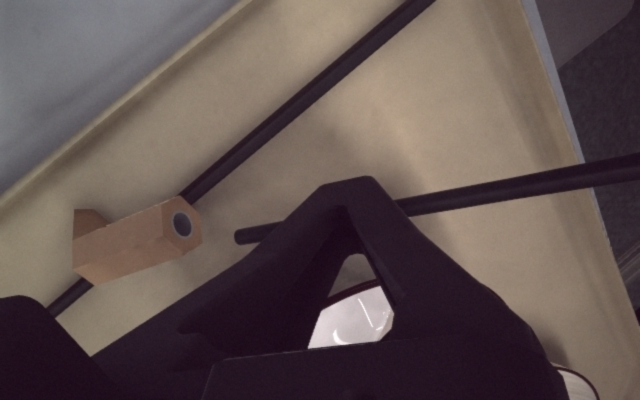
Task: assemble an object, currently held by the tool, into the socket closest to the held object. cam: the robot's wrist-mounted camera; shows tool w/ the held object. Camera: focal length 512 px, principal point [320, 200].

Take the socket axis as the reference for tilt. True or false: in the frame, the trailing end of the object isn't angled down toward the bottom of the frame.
False
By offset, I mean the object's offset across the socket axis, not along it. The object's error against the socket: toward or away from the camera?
Away
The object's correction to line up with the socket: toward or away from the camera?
Toward
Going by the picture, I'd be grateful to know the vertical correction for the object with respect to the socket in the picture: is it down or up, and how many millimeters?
Up, 8.1 mm
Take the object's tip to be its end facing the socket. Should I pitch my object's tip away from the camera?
Yes.
